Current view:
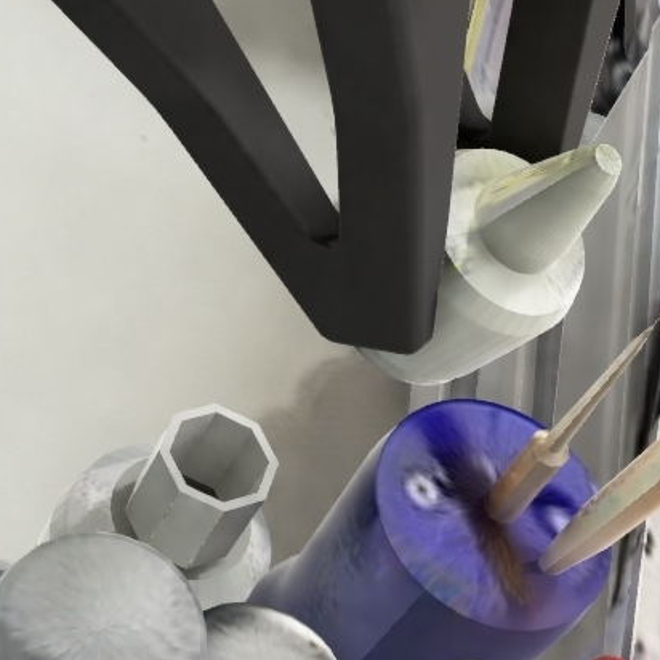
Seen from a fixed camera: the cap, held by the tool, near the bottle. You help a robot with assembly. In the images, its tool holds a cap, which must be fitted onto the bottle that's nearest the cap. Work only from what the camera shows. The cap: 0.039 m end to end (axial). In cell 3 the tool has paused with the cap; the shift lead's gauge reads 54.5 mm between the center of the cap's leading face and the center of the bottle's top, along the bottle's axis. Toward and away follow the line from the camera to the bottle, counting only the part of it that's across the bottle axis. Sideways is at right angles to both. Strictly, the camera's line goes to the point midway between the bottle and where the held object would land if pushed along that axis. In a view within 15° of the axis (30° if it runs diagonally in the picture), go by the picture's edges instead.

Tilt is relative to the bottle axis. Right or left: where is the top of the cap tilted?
right
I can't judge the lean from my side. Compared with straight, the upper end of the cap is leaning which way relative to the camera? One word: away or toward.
toward
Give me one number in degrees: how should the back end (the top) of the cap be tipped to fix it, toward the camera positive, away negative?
-5.3°
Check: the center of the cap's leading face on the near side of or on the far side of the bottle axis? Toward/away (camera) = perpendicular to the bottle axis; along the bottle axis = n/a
near side
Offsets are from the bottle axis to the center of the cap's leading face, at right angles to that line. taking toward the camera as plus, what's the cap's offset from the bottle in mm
+4.8 mm
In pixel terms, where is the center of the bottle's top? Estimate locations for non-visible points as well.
[219, 456]
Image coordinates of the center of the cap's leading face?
[408, 298]
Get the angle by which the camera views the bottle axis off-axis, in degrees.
36.3
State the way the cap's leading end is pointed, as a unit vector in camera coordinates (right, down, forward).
[-0.53, 0.26, 0.81]
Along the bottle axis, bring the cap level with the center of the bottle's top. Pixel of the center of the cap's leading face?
[259, 513]
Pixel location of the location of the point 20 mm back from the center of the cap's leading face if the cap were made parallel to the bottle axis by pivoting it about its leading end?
[479, 196]
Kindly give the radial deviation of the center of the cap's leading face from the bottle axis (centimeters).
1.05
